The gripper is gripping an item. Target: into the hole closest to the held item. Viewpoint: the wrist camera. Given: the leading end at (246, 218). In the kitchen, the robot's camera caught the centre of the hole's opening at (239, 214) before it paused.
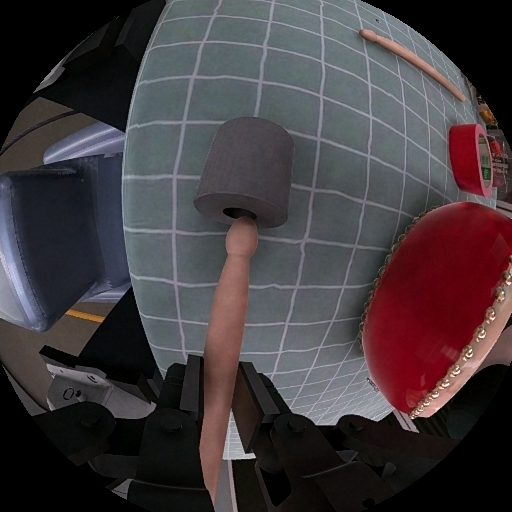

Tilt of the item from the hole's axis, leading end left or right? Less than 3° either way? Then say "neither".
neither
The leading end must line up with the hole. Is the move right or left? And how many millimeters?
3.4 mm left
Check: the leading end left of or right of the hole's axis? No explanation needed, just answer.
Right
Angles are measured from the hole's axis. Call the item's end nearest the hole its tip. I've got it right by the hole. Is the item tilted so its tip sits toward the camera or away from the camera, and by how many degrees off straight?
Tip away from the camera, 7.7°
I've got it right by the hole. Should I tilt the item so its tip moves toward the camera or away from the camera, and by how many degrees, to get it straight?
Tip toward the camera, 7.7°
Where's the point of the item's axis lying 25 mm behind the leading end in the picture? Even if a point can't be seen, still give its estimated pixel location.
(236, 270)
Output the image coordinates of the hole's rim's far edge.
(239, 219)
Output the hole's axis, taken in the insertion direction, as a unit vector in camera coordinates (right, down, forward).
[0.16, -0.98, 0.13]
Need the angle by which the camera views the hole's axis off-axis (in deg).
71.2
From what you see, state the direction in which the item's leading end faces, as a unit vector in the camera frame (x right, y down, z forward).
[0.16, -0.95, 0.26]
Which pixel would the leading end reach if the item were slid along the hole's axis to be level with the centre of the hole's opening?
(246, 215)
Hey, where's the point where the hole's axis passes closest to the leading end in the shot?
(239, 216)
